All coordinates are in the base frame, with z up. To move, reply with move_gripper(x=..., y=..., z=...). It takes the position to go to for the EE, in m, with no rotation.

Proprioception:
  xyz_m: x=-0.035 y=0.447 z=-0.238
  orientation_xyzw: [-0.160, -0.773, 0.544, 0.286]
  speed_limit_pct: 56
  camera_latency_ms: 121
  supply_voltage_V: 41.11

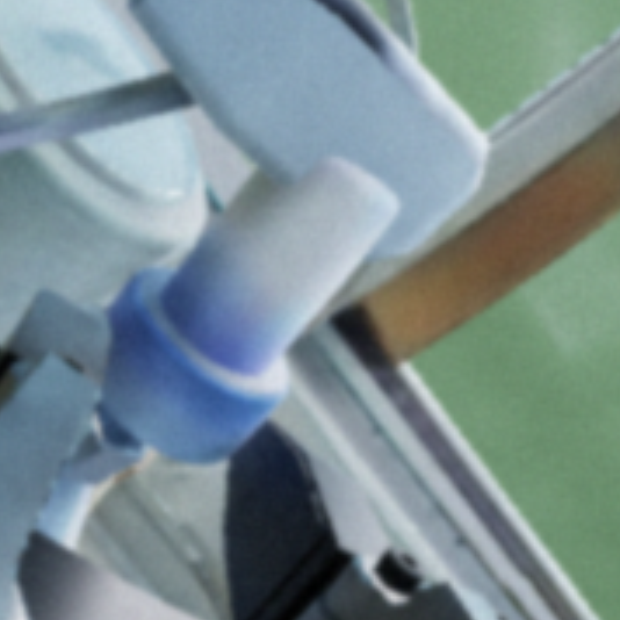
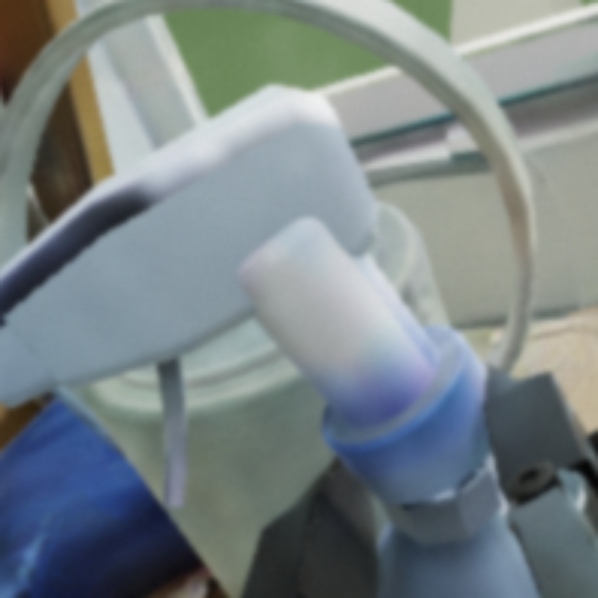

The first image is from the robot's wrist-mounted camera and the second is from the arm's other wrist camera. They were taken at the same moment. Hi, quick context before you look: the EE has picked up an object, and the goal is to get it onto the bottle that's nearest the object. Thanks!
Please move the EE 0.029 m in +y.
move_gripper(x=-0.035, y=0.476, z=-0.238)
